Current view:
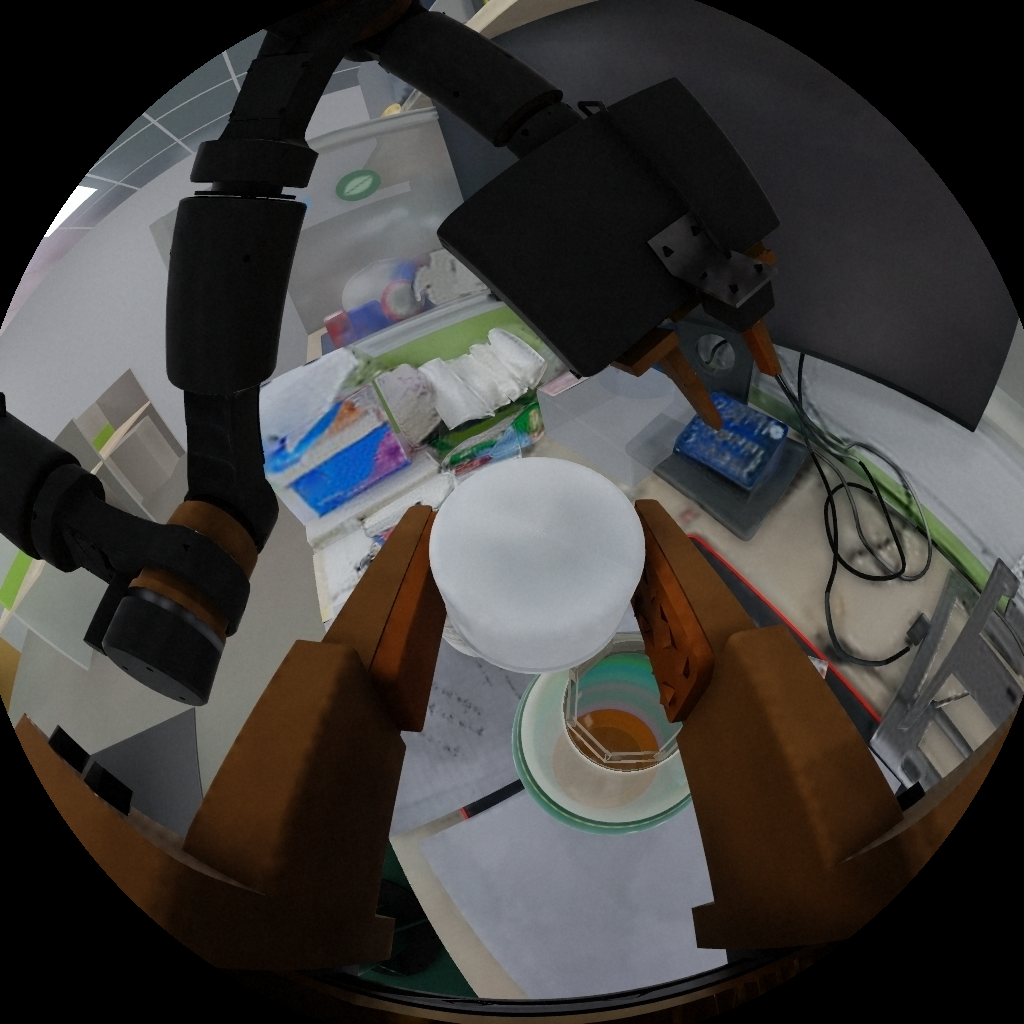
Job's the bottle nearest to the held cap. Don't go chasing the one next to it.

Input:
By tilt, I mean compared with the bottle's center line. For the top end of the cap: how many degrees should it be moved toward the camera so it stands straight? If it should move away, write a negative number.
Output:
-4°
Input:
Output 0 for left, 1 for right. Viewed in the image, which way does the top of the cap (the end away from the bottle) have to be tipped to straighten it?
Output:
0
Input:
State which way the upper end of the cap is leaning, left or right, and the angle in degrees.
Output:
Right, 9 degrees
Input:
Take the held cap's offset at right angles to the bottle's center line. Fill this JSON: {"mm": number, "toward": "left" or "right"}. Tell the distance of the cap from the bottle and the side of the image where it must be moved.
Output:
{"mm": 15.6, "toward": "right"}
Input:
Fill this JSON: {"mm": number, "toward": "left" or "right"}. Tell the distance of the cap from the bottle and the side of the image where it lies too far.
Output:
{"mm": 15.6, "toward": "left"}
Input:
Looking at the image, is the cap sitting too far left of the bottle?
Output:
Yes
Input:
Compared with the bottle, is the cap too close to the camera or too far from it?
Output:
Too far
